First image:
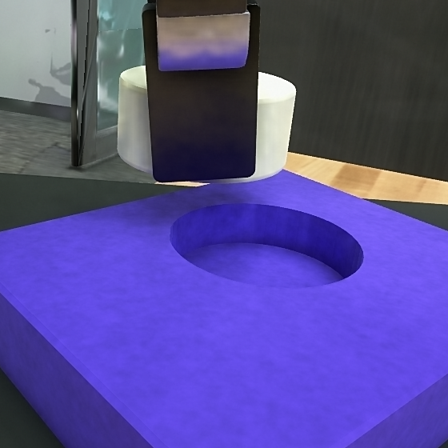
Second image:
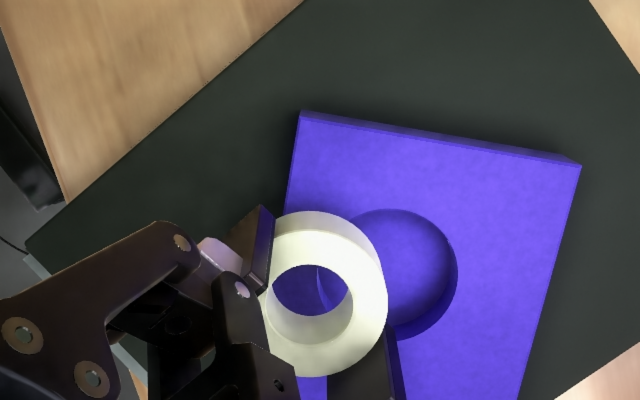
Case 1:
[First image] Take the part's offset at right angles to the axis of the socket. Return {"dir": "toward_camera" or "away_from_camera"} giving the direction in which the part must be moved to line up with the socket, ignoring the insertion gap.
{"dir": "toward_camera"}

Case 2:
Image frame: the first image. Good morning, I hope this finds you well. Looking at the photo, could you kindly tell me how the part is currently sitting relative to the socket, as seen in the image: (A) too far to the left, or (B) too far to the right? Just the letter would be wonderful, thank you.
A

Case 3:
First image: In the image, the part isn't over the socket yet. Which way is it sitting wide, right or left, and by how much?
Left, 17.9 mm

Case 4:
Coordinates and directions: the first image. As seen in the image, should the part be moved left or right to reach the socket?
Right
